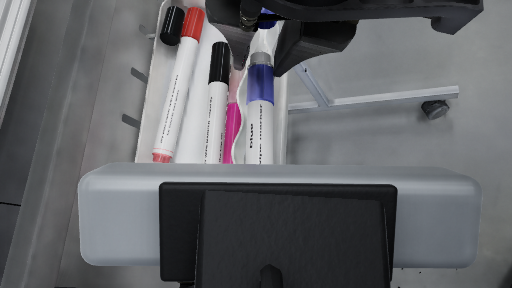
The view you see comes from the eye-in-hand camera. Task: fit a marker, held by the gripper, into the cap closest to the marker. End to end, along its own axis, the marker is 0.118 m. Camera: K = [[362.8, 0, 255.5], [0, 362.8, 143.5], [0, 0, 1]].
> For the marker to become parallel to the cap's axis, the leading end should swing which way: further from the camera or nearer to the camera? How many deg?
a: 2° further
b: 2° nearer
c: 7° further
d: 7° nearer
c
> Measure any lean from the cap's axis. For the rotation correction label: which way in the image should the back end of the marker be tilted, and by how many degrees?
Left, 5°
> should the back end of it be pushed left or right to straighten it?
left
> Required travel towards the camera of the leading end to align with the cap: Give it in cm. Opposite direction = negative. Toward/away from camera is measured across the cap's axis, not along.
0.3
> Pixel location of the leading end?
[260, 50]
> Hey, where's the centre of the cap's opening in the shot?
[263, 21]
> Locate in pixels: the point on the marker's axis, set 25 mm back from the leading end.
[260, 85]
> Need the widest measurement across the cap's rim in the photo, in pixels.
22
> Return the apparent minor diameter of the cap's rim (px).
16
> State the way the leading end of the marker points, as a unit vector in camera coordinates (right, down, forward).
[0.02, -0.95, 0.30]
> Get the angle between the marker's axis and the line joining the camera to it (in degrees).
58
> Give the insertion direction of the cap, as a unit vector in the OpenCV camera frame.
[0.10, -0.90, 0.42]
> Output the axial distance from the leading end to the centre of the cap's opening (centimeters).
2.2
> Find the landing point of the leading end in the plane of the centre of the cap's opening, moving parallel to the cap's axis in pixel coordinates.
[263, 24]
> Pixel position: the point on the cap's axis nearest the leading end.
[260, 47]
